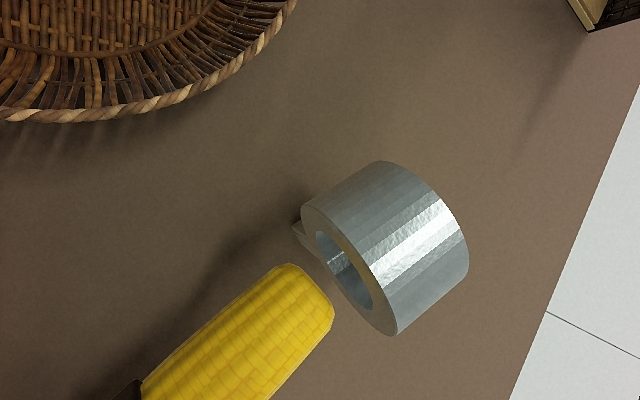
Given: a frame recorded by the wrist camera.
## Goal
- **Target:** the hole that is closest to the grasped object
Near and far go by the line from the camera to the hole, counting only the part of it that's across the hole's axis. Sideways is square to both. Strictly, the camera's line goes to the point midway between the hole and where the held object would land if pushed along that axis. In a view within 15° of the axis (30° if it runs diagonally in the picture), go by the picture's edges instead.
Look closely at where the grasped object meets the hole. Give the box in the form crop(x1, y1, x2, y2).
crop(120, 50, 470, 400)
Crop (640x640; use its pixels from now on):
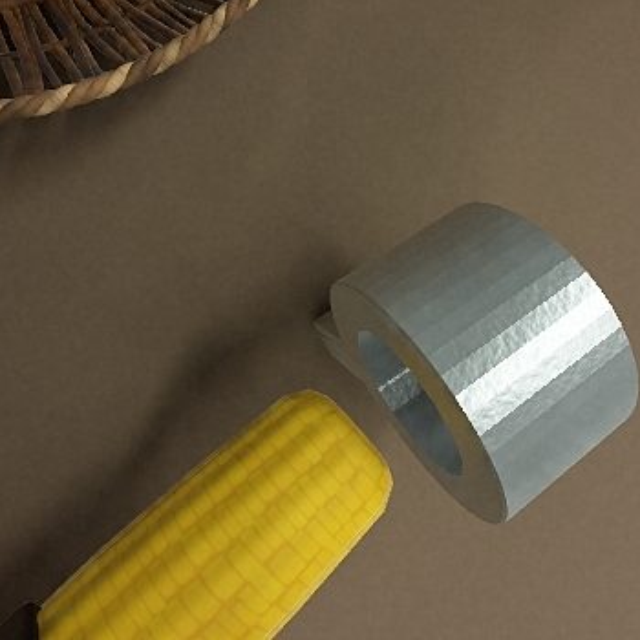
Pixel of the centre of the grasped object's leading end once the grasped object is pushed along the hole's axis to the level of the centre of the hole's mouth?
(399, 398)
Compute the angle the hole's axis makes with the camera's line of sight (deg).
77.1°
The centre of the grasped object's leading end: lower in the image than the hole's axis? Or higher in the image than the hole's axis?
Higher
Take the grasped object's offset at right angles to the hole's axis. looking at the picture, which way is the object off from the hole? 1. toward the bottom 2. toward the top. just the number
2
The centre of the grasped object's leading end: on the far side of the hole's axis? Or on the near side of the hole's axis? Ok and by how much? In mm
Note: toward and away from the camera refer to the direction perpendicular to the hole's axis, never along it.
Can't tell exactly from this view: probably between 3.0 mm to the near side and 8.0 mm to the far side. A closer look or another angle would help.
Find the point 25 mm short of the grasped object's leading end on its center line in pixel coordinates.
(295, 488)
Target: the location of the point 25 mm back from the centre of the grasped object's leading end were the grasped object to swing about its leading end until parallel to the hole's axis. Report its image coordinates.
(287, 478)
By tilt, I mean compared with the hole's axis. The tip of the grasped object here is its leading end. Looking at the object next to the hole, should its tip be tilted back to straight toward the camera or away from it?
Its tip should be tilted back away from the camera.
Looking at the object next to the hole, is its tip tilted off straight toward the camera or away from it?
Its tip is tilted off toward the camera.
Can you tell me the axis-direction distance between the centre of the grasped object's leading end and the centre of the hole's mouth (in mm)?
16.4 mm
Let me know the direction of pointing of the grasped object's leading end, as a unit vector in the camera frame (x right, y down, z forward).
[0.73, -0.63, 0.25]
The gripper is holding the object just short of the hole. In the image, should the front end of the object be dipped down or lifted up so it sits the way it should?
down
